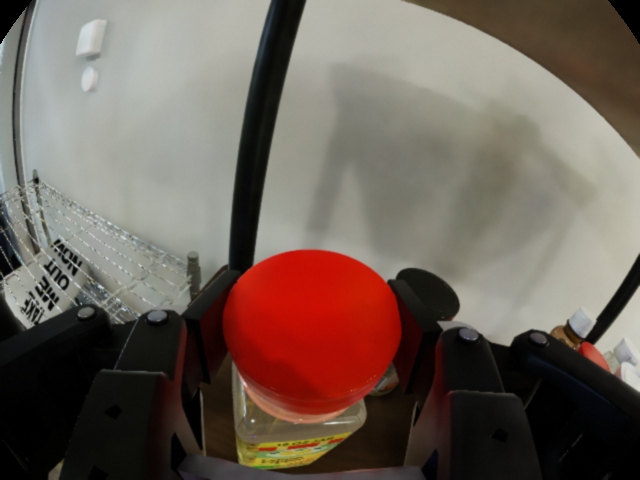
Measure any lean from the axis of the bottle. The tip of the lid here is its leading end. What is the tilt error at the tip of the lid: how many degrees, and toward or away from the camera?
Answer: 11° away from the camera
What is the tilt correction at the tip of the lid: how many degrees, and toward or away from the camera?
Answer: 11° toward the camera
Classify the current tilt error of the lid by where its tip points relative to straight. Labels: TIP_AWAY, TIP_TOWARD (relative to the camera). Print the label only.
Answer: TIP_AWAY
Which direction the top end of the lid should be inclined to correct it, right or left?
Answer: It should be inclined to the right.
